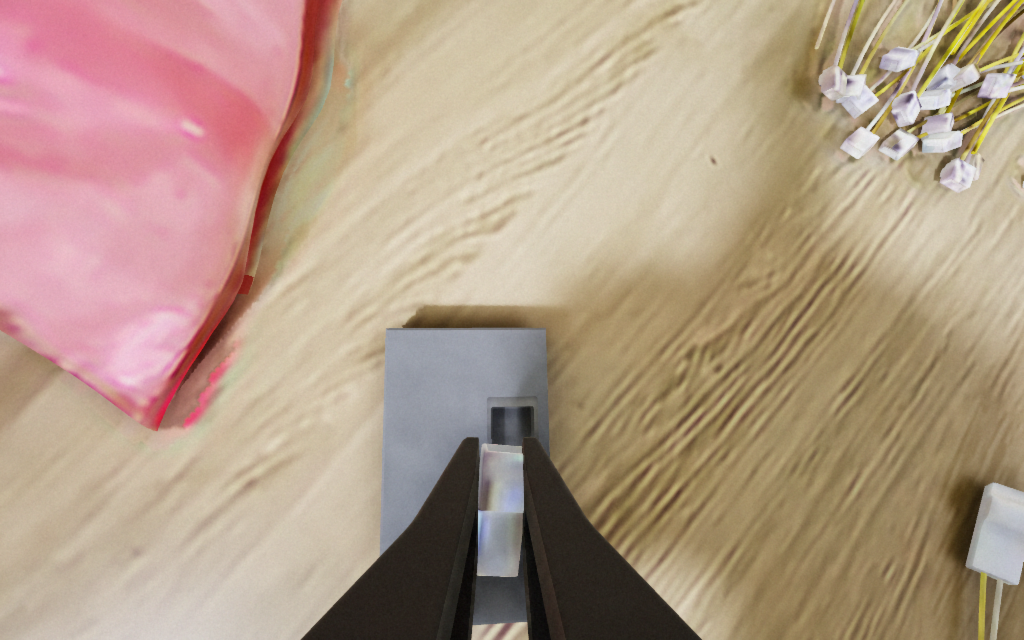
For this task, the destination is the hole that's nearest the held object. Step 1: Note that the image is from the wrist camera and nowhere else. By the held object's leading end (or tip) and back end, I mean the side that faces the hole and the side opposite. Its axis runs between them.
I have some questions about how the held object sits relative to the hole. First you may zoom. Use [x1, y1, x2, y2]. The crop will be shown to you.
[310, 320, 630, 640]
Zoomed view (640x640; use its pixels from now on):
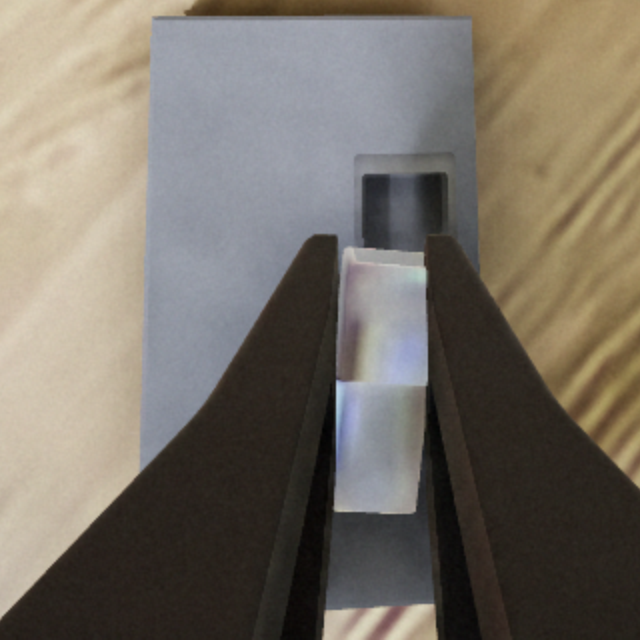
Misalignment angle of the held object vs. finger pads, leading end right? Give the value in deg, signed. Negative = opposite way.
-6
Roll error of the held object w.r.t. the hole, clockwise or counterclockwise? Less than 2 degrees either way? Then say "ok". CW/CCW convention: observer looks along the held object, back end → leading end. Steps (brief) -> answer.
Across its leading end, its midline runs from x=330, y=362 to x=419, y=368
Matched to the hole, that would run from x=330, y=367 to x=419, y=363
So it's rolled about 6° clockwise
=> clockwise
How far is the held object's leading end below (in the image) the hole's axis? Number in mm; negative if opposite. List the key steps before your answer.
Leading end at x=375, y=365, hole at x=407, y=279
Gap along the axis ≈ 16.3 mm
Pushed straight in, it lands at x=366, y=342
Its miss has a component of 62.2 px toward the bottom of the picture
Scale that way ≈ 8.08 px/mm
Offset = 62.2 / 8.08 = 7.7 mm
=> 7.7
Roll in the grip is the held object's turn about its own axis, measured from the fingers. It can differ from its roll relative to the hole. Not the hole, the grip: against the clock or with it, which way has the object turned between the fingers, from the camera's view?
with
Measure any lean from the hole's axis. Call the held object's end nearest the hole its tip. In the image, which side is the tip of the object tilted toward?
Left
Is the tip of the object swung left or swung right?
It's swung left.
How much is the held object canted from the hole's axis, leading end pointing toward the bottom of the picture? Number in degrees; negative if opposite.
-10
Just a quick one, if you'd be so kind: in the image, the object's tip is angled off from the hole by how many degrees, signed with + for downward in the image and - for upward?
-10°
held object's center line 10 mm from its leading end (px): x=385, y=400
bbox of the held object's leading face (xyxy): [317, 245, 432, 484]
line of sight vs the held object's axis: 21 degrees
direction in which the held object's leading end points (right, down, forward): [-0.13, 0.01, 0.99]
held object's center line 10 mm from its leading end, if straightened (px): x=381, y=383
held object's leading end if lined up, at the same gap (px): x=421, y=293
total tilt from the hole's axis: 10 degrees
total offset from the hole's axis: 9.3 mm
